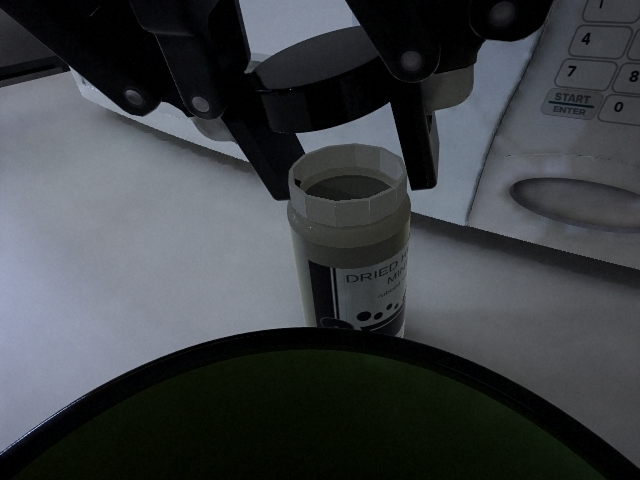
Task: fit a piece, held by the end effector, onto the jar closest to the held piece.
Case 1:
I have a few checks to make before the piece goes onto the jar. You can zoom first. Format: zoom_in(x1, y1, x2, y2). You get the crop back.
zoom_in(230, 30, 450, 250)
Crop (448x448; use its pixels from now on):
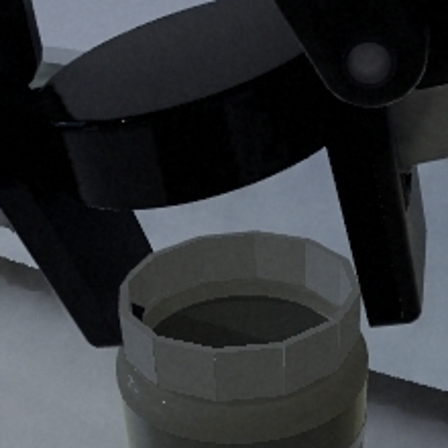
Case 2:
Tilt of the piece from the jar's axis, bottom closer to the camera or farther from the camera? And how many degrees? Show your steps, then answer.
Bottom at (208, 132)
10 mm back along its center line: (188, 62)
If it were straight, that would be at (203, 59)
The difference has a component of 0.3 px closer to the camera
At about 2.13 px/mm, that's 0.3 / 2.13 = 0.1 mm
Its back end leans asin(0.1 / 10) = 1° that way, so its bottom points farther from the camera
Answer: farther, 1°
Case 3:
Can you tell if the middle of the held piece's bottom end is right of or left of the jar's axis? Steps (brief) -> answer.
Bottom at (208, 132), jar at (237, 285)
Gap along the axis ≈ 24.2 mm
Pushed straight on, it lands at (218, 282)
Its miss has a component of 18.8 px left
Scale that way ≈ 6.27 px/mm
Offset = 18.8 / 6.27 = 3.0 mm
Answer: left
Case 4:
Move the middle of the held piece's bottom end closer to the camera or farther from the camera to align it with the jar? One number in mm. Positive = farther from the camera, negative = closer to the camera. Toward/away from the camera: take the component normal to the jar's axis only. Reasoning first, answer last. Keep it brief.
Bottom at (208, 132), jar at (237, 285)
Gap along the axis ≈ 24.2 mm
Pushed straight on, it lands at (218, 282)
Its miss has a component of 4.6 px farther from the camera
Scale that way ≈ 3.08 px/mm
Offset = 4.6 / 3.08 = 1.5 mm
Answer: -1.5
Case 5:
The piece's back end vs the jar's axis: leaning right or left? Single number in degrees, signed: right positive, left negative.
-12
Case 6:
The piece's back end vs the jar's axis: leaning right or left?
left
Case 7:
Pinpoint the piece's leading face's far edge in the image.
(206, 82)
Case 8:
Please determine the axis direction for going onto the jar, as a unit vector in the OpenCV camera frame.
[0.08, 0.78, 0.62]
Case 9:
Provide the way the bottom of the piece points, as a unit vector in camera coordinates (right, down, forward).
[0.28, 0.75, 0.60]
